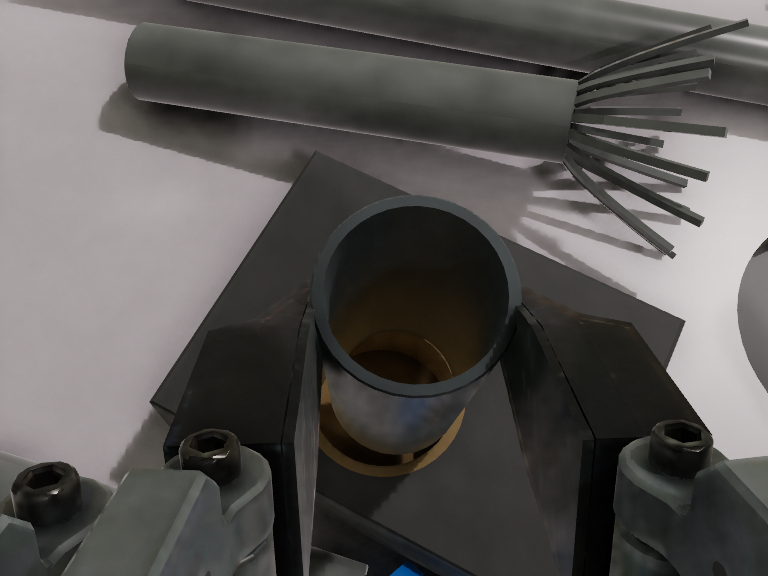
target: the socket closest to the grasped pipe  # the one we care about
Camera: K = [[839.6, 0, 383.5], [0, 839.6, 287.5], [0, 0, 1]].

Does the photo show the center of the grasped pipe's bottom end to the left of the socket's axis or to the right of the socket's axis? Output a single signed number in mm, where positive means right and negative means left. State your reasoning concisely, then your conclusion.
Leading end at (396, 387), socket at (383, 394)
Gap along the axis ≈ 6.2 mm
Pushed straight in, it lands at (395, 395)
Its miss has a component of 11.7 px right
Scale that way ≈ 4.4 px/mm
Offset = 11.7 / 4.4 = 2.7 mm
Answer: 2.7

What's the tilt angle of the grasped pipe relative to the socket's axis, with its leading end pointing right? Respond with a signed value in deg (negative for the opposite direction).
-1

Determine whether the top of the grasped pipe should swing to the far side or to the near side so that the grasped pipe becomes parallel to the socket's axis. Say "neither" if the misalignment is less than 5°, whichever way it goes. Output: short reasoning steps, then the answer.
If it were straight, the grasped pipe would be seen about 17° from end-on
It's seen about 10° from end-on
Its top leans 17 - 10 = 7° to the near side, so its leading end points to the far side
Answer: Far side
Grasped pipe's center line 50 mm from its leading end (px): (407, 332)
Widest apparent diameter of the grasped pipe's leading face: 133 px
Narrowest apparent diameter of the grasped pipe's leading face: 130 px
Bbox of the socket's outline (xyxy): [311, 327, 455, 466]
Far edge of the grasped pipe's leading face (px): (402, 323)
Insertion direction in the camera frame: [-0.02, 0.41, 0.91]
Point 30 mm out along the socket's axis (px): (386, 348)
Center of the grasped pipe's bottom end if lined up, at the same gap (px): (384, 385)
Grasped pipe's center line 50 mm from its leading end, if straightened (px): (406, 297)
